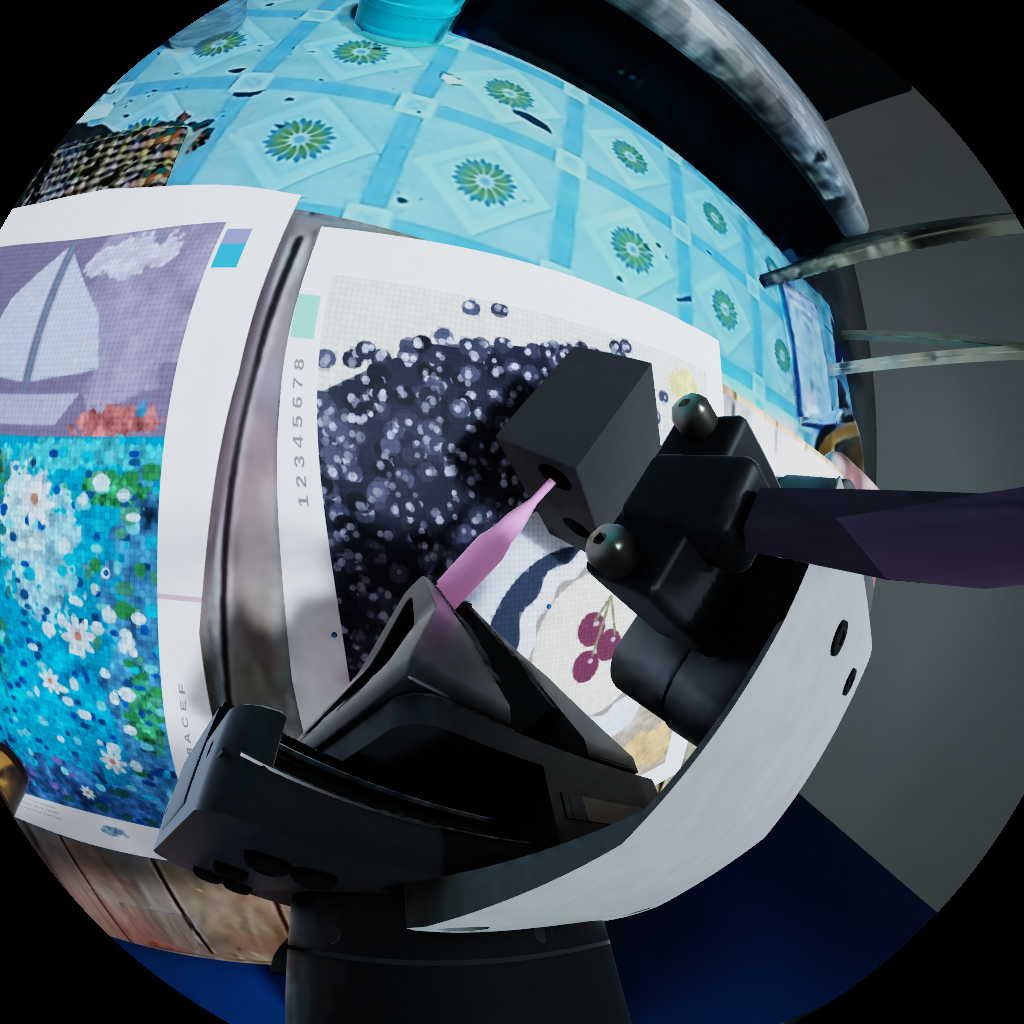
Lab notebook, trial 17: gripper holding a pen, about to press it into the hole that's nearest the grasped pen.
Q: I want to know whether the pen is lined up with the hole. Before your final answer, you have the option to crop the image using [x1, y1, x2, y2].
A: [460, 420, 610, 570]
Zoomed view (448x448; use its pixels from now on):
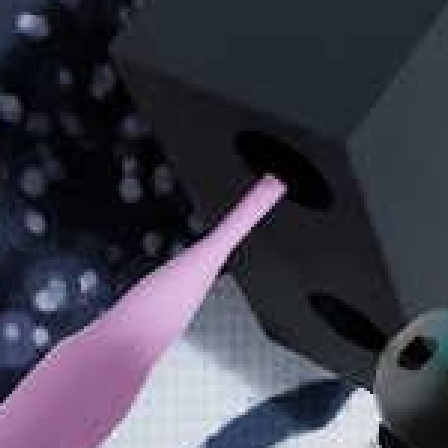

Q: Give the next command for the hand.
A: Swing the pen's rear end 6 degrees to the right and 19 degrees nearer to the camera, pivoting on its leading end. Then push it straight in.
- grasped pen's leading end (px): (277, 180)
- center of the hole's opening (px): (283, 171)
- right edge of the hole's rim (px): (332, 207)
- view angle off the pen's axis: 88 degrees
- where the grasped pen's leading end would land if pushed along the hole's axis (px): (284, 171)
